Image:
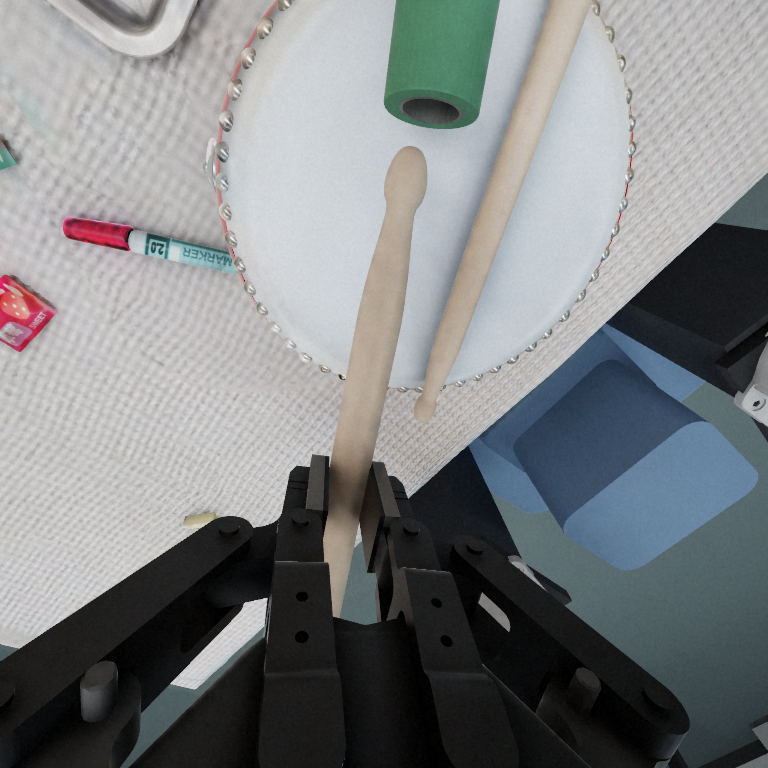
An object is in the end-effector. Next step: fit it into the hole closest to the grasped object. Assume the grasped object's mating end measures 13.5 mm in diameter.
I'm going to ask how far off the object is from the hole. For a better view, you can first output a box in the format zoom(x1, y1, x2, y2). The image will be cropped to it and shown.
zoom(200, 0, 580, 380)
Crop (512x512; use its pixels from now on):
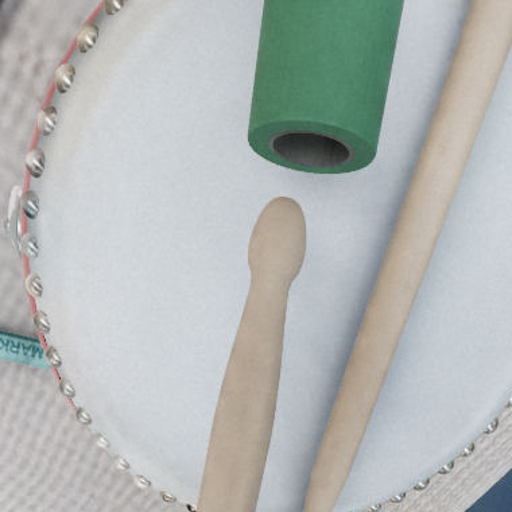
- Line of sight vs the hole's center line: 71 degrees
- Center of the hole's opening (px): [310, 150]
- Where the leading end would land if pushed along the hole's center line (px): [296, 132]
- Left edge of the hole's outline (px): [272, 144]
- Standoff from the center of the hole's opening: 0.0131 m
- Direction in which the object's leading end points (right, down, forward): [0.19, -0.95, -0.26]
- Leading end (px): [286, 198]
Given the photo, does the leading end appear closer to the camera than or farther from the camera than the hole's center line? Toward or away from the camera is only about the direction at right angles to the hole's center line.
Closer
